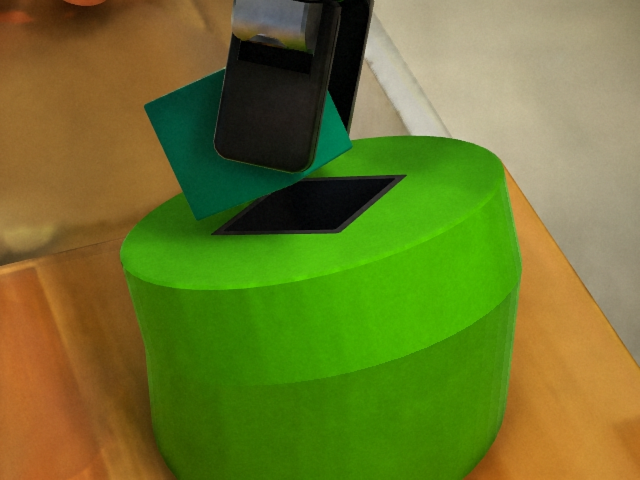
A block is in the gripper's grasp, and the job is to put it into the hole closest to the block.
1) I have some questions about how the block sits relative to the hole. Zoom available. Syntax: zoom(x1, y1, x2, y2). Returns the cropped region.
zoom(40, 40, 390, 390)
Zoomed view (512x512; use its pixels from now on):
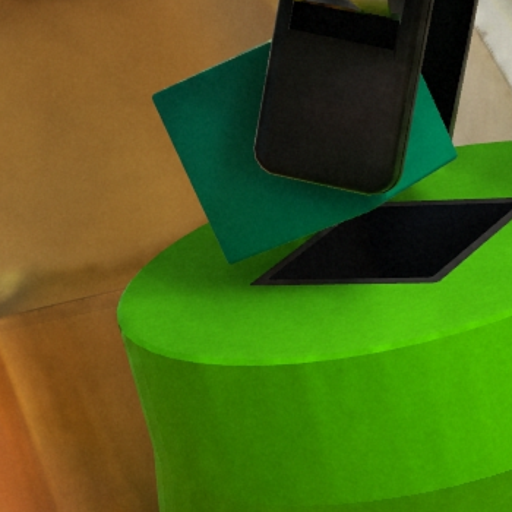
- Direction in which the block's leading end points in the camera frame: [0.41, 0.90, 0.12]
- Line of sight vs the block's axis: 85°
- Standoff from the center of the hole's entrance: 7.1 mm
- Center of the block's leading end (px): (345, 211)
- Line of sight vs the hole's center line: 71°
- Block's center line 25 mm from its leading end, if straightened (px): (308, 60)
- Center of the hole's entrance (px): (394, 240)
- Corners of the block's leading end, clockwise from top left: (227, 266), (321, 211), (460, 156), (371, 211)
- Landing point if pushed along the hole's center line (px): (355, 252)
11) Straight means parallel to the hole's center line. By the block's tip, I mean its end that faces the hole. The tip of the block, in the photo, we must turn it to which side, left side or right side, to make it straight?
left
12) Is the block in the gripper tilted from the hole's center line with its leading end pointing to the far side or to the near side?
Near side
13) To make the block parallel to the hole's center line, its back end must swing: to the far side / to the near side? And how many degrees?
Near side, 13°
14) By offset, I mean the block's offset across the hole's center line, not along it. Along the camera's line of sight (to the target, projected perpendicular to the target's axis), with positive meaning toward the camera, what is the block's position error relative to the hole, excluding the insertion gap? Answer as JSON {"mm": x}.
{"mm": 1.1}
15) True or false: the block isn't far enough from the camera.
True
